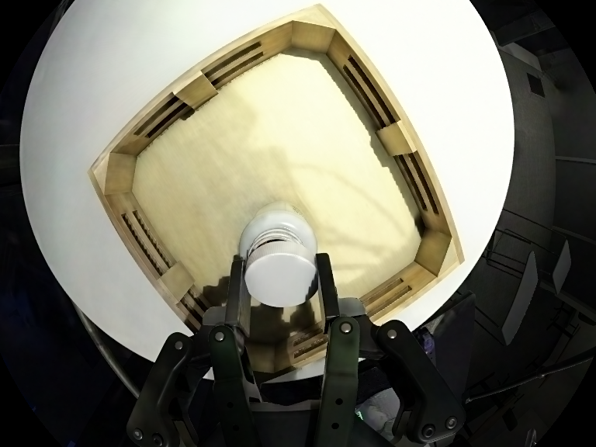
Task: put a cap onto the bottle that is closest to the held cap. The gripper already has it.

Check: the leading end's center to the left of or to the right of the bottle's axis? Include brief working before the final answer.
Leading end at x=282, y=270, bottle at x=277, y=264
Gap along the axis ≈ 8.0 mm
Pushed straight on, it lands at x=282, y=265
Its miss has a component of 5.2 px right
Scale that way ≈ 1.68 px/mm
Offset = 5.2 / 1.68 = 3.1 mm
So: right

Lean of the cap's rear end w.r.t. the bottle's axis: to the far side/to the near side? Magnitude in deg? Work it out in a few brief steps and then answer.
If it were straight, the cap would be seen about 24° from end-on
It's seen about 42° from end-on
Its rear end leans 42 - 24 = 18° to the far side, so its leading end points to the near side
So: 18° to the far side

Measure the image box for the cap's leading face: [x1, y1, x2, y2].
[246, 240, 318, 294]

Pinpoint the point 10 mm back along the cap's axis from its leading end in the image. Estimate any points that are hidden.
x=282, y=282

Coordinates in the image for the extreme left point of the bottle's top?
x=247, y=263

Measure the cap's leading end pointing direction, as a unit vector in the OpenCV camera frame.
[-0.05, -0.50, 0.87]

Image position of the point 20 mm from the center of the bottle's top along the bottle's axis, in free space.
x=275, y=279

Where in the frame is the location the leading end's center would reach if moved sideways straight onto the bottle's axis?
x=276, y=270
